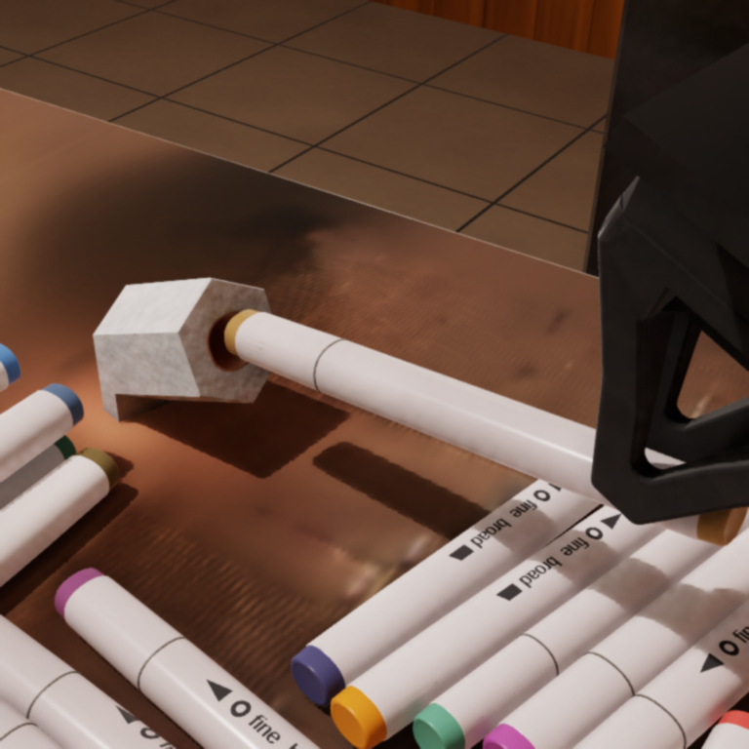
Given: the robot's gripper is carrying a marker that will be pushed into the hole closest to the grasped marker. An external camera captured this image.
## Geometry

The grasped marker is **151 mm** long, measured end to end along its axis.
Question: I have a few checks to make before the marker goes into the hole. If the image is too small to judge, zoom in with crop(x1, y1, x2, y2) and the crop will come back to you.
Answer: crop(150, 240, 440, 530)
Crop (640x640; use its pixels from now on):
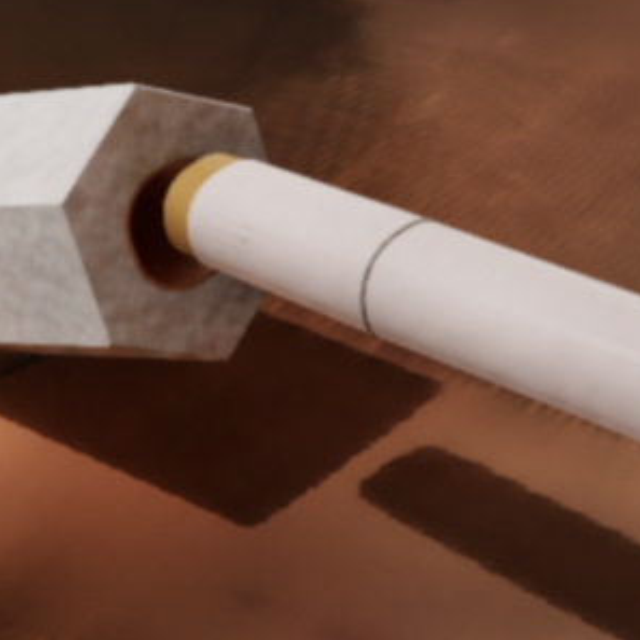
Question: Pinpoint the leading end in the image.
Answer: [199, 200]
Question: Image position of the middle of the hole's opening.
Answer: [183, 224]
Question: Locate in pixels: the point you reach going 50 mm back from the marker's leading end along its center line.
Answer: [493, 312]
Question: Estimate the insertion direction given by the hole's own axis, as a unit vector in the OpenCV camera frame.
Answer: [-0.71, -0.01, 0.71]
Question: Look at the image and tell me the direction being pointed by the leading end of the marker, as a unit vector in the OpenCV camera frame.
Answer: [-0.77, -0.29, 0.57]
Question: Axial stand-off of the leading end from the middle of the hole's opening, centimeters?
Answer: 0.59 cm
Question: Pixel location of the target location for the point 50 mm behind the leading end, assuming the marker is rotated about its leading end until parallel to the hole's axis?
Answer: [466, 191]
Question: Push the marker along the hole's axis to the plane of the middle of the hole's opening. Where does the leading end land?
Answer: [172, 201]
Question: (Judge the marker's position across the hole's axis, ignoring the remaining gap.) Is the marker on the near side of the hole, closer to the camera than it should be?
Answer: Yes
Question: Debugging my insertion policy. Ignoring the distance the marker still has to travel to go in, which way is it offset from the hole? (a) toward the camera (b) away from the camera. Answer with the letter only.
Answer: a
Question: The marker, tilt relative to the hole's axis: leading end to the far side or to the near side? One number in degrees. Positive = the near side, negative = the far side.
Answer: 8
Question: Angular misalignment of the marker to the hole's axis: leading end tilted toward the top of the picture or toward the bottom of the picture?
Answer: up
